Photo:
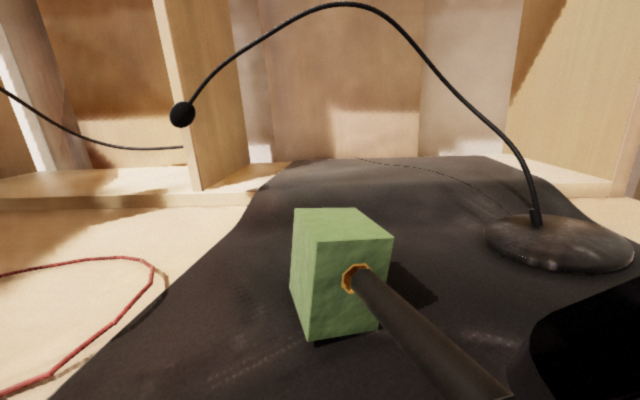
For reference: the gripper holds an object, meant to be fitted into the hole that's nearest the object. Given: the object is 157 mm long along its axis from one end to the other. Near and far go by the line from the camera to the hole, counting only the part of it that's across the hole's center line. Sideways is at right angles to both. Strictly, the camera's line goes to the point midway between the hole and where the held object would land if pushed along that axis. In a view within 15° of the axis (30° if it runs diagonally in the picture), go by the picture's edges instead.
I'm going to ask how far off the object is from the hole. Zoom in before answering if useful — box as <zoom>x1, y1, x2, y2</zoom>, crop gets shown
<zoom>300, 240, 450, 390</zoom>
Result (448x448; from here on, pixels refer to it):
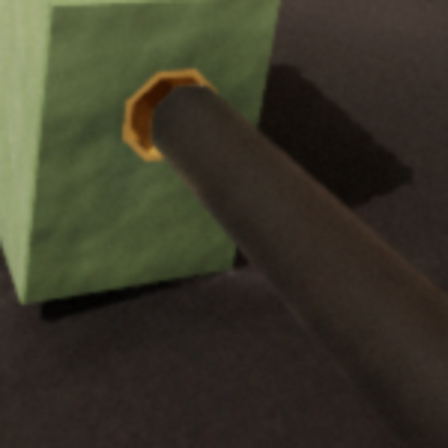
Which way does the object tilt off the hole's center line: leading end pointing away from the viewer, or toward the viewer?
Away
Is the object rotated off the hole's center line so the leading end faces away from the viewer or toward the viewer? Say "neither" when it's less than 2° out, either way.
Away
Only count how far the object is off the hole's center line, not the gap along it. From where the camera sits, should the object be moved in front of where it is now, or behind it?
behind
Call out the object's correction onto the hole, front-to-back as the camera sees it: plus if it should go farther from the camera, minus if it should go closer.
+3.2 mm
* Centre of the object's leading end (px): (184, 119)
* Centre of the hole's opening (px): (170, 115)
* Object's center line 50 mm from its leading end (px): (363, 302)
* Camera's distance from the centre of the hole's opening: 15.5 cm
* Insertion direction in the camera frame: [-0.30, -0.29, 0.91]
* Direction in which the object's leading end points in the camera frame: [-0.27, -0.14, 0.95]
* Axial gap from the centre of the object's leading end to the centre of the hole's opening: 6.7 mm
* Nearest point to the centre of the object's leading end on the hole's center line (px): (186, 136)
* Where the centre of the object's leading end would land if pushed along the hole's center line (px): (168, 99)
